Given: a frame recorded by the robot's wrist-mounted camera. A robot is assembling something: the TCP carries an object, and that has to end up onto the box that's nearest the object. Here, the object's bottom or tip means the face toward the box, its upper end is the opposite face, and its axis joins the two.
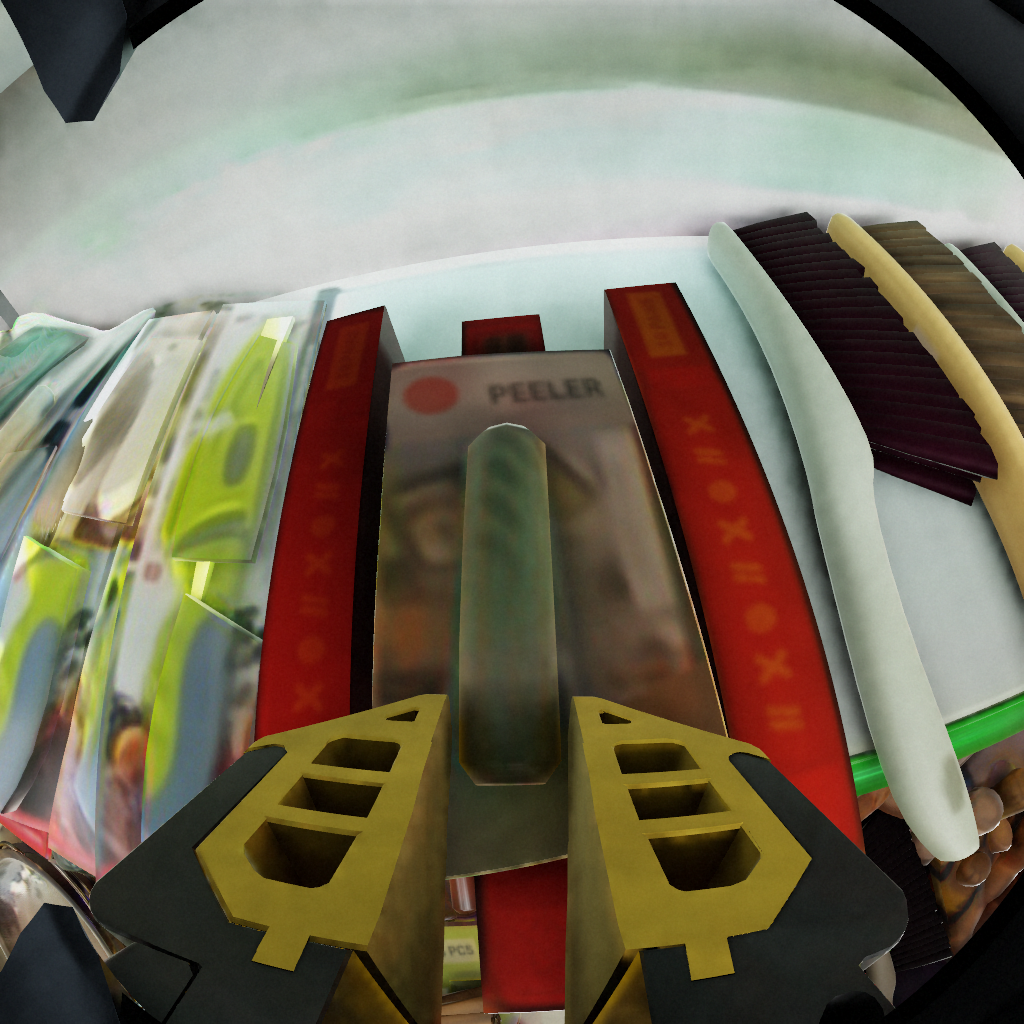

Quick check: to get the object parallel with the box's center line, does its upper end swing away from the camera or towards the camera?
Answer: away
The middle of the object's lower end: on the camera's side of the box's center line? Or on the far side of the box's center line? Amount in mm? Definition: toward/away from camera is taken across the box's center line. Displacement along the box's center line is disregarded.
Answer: camera's side, 0.1 mm
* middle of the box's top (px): (520,574)
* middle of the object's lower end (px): (516,562)
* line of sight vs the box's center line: 26°
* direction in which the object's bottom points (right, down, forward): [0.00, 0.53, 0.85]
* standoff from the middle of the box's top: 6.4 mm
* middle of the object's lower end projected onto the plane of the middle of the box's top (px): (519,574)
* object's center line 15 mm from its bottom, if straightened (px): (508,530)
